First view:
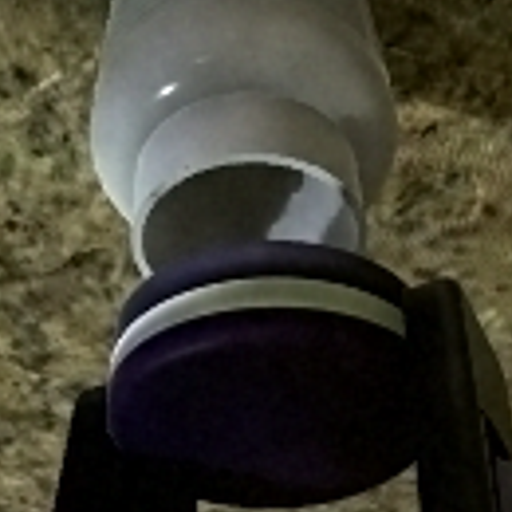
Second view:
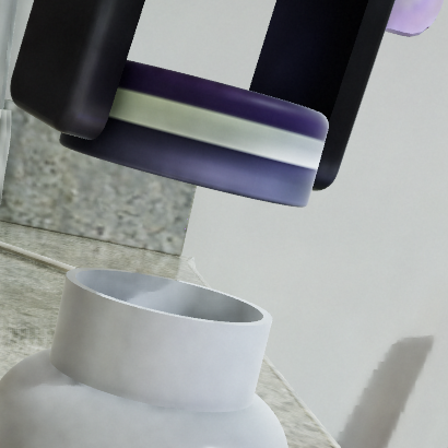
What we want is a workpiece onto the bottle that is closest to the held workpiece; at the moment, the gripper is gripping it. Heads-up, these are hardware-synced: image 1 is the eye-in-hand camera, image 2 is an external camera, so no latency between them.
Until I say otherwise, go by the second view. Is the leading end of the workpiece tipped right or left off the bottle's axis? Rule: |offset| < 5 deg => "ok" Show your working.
Leading end at (182, 175)
10 mm back along its center line: (199, 112)
If it were straight, that would be at (196, 111)
The difference has a component of 2.2 px right
At about 6.45 px/mm, that's 2.2 / 6.45 = 0.3 mm
Its back end leans asin(0.3 / 10) = 2° that way, so its leading end points left
So: ok

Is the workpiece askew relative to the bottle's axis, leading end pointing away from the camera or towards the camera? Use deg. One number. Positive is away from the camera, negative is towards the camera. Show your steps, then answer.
If it were straight, the workpiece would be seen about 86° from end-on
It's seen about 87° from end-on
Its back end leans 87 - 86 = 1° away from the camera, so its leading end points towards the camera
So: -1

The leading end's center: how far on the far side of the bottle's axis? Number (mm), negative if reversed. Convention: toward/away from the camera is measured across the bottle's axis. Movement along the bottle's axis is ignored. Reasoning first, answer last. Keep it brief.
The second view: leading end at (182, 175), bottle at (169, 294)
The first view: leading end at (272, 345), bottle at (249, 244)
Let g be the gap along the axis, d the offset away from the second view's camera, and s the offset to the right in the second view
s ≈ -2.0 mm
In the second view it looks 18.7 mm out along the axis: 0.99 g + 0.17 d = 18.7
In the first view it looks 13.2 mm out along the axis: 0.71 g + 0.7 d - 0.12 s = 13.2
Solving: g = 19.0 mm, d = -0.8 mm
So: -0.8

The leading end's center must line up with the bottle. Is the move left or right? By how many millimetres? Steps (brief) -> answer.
Leading end at (182, 175), bottle at (169, 294)
Gap along the axis ≈ 19.2 mm
Pushed straight on, it lands at (157, 293)
Its miss has a component of 12.7 px left
Scale that way ≈ 6.21 px/mm
Offset = 12.7 / 6.21 = 2.0 mm
So: 2.0 mm right
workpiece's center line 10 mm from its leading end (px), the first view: (274, 408)
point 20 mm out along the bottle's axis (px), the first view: (255, 353)
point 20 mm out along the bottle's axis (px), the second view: (196, 172)
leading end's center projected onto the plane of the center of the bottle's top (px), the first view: (264, 241)
